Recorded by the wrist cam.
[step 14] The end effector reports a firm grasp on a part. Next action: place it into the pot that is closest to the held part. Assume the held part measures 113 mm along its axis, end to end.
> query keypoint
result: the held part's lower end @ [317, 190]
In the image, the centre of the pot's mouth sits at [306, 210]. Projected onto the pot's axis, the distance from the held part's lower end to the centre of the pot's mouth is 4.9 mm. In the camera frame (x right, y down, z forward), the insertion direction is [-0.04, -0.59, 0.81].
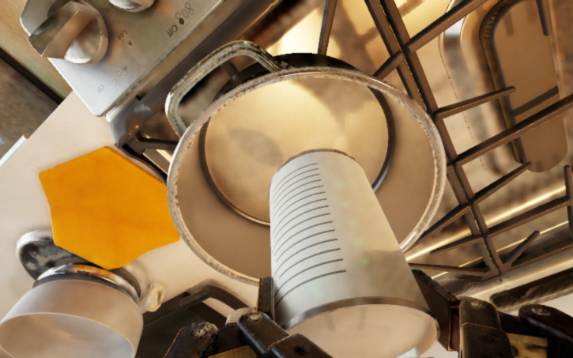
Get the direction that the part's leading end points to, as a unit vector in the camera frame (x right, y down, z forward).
[-0.04, -0.62, 0.78]
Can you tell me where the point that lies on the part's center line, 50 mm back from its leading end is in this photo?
[329, 241]
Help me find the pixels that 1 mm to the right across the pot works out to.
1.2
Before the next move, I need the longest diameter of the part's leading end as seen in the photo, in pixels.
99 px
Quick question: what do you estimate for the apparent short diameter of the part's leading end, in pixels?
76 px
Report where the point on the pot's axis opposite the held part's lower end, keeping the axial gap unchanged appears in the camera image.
[307, 214]
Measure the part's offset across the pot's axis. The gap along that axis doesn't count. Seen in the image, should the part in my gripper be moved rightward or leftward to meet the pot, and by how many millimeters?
Leftward, 11.5 mm
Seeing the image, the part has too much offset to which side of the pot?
The right
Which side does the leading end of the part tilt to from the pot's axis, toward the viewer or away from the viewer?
Toward
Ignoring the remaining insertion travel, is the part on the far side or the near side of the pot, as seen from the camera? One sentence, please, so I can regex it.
It is on the near side.
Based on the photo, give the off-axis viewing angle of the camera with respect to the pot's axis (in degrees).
40.8°
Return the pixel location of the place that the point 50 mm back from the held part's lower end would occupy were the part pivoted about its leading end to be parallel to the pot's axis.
[329, 238]
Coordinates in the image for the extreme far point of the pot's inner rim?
[324, 286]
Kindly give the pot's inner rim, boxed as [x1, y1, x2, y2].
[174, 77, 439, 288]
